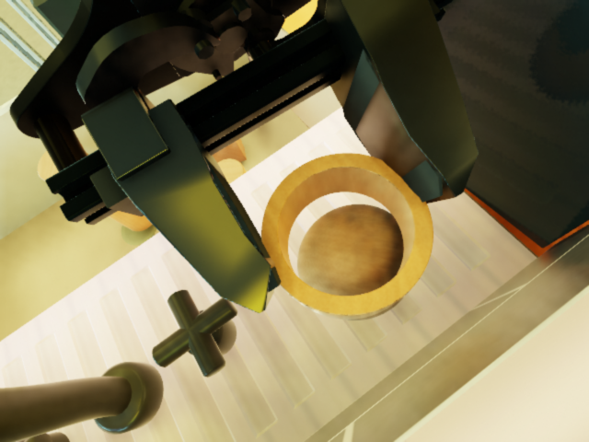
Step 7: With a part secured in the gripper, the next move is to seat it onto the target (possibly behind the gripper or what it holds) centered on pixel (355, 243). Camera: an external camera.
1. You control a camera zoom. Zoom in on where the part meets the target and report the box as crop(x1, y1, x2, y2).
crop(230, 170, 430, 370)
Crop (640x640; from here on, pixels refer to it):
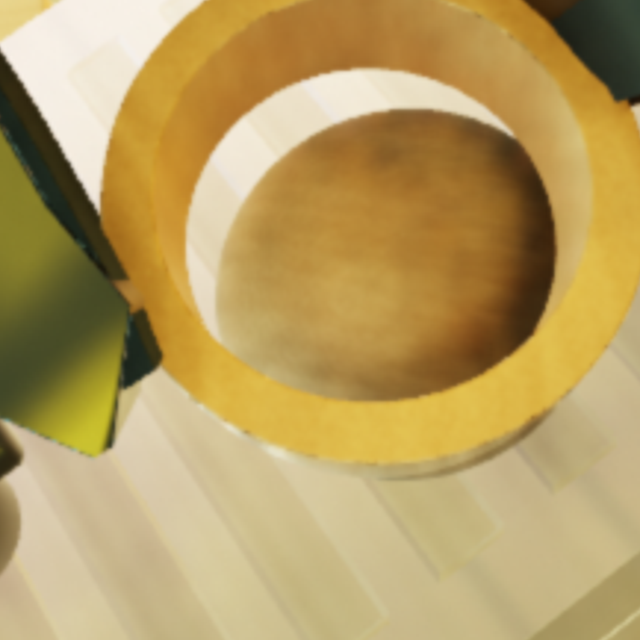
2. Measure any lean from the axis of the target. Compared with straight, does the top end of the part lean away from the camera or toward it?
toward
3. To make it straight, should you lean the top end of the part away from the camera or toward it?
away
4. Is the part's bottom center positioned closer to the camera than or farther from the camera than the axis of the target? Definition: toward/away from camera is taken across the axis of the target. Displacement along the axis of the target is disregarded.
closer
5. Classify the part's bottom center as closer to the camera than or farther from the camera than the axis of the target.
closer
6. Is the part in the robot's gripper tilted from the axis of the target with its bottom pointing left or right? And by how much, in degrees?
left, 2 deg
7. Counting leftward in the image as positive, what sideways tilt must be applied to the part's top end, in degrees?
2°
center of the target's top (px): (403, 234)
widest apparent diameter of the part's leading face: 470 px
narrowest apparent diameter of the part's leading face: 449 px
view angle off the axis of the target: 18 deg
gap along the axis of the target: 7.8 mm
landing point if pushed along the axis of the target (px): (370, 262)
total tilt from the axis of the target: 4 deg
